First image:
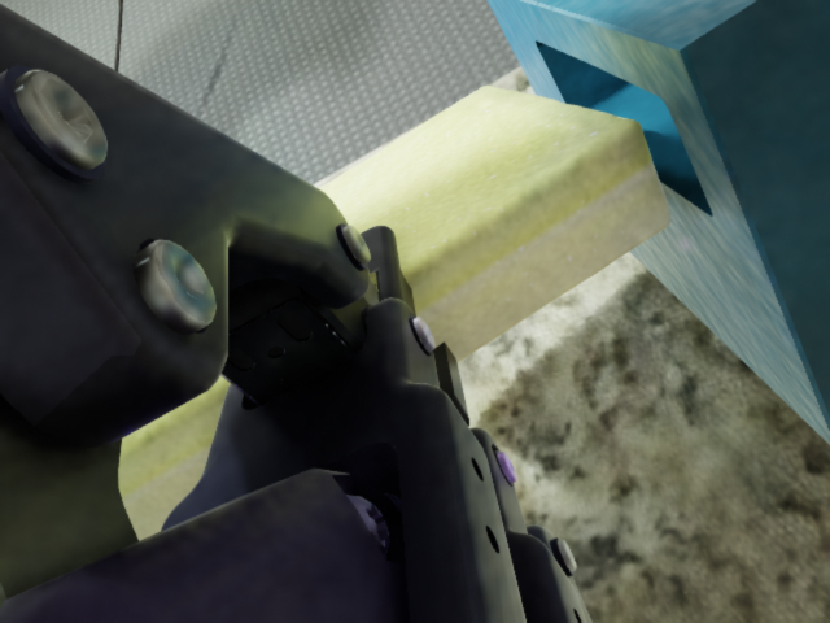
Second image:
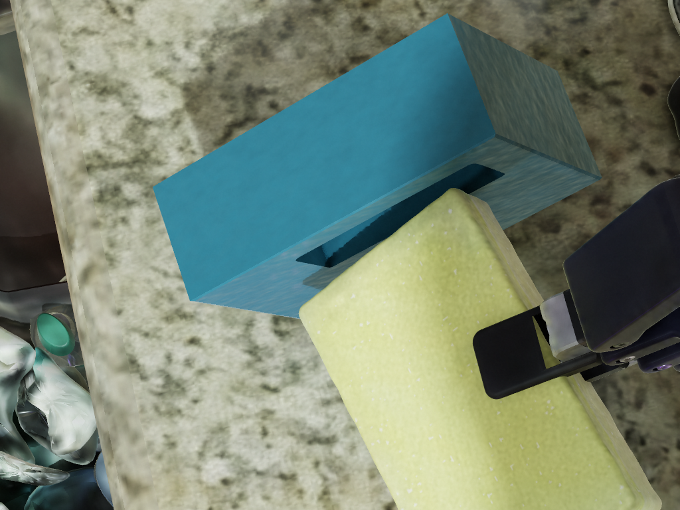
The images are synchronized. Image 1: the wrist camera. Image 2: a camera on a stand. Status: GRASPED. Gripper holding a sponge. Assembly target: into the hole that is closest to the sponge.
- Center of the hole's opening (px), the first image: [608, 113]
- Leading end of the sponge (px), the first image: [570, 139]
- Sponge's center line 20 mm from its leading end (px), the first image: [493, 187]
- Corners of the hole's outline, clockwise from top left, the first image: [533, 38], [664, 97], [715, 219], [574, 122]
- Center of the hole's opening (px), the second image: [398, 217]
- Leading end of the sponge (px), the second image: [388, 252]
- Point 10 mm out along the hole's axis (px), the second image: [409, 245]
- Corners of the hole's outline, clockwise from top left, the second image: [292, 260], [473, 161], [506, 174], [330, 268]
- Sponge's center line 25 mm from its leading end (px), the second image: [423, 315]
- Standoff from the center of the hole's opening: 0.0074 m
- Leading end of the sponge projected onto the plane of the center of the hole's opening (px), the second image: [381, 232]
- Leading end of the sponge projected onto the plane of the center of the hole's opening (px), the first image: [599, 120]

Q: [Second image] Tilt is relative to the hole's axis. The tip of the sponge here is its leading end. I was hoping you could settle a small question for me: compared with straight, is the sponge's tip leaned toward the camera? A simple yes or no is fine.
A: No

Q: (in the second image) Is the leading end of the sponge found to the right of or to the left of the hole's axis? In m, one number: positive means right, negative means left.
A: -0.0068

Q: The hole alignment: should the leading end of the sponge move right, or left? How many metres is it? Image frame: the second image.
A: 0.0068 m right

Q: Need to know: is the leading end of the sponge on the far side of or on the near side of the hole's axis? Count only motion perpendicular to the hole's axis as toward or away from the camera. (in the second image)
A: Far side

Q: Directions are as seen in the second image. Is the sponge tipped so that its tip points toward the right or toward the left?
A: Its tip points toward the left.

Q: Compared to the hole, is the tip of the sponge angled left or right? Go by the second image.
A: Left.

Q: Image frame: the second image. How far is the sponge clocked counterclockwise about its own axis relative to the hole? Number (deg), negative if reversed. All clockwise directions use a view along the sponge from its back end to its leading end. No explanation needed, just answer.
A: -1
